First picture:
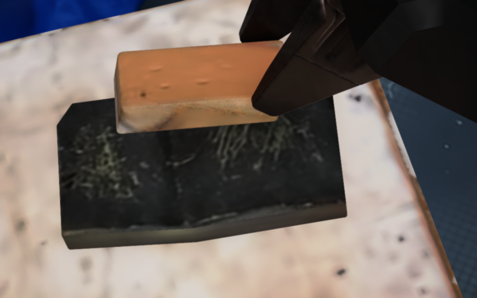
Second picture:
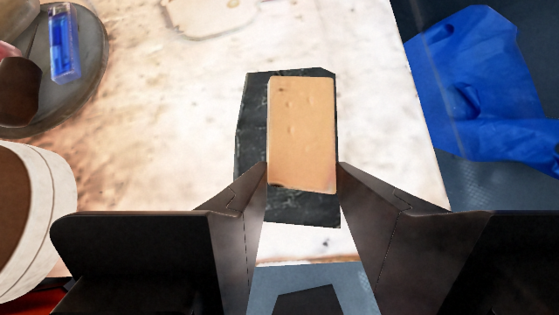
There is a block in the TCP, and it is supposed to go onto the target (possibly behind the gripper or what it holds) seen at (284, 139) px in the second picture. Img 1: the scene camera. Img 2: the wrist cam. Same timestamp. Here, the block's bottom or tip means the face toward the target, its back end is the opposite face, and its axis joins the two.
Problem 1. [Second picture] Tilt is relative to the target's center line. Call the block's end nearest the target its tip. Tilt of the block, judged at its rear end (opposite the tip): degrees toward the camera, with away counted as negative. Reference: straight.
7°

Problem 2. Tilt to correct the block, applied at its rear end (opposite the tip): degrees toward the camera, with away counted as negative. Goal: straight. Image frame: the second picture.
-7°

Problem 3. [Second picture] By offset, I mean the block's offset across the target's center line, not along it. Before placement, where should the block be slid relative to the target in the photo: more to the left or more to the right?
It should be slid more to the left.

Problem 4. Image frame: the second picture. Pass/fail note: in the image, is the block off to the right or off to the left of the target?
Off to the right

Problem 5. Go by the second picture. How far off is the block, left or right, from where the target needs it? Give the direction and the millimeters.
8 mm right

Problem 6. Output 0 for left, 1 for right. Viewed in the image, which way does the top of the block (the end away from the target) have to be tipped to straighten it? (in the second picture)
0

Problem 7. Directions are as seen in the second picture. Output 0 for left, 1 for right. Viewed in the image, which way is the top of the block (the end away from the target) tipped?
1

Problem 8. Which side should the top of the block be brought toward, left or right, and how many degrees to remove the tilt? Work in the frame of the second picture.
Left, 9°

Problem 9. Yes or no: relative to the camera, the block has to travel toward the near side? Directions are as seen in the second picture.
No
